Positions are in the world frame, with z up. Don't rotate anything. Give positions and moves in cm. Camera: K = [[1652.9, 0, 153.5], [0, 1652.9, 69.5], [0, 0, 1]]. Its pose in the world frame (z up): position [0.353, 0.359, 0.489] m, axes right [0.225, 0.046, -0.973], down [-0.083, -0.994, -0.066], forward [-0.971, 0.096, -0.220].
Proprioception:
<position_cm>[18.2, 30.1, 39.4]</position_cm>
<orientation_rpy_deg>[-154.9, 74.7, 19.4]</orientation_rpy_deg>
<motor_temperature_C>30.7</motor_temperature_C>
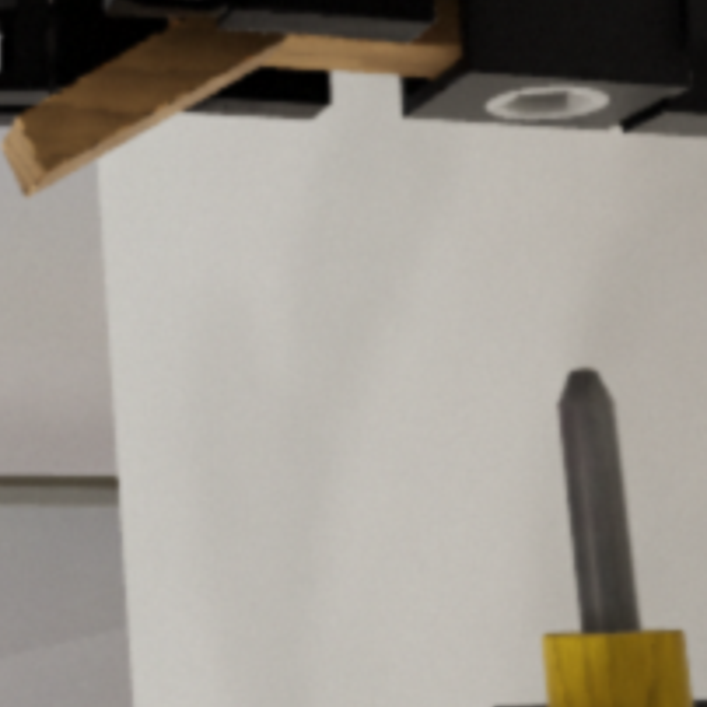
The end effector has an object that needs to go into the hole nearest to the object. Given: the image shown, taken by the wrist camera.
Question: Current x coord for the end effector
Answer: 18.2 cm
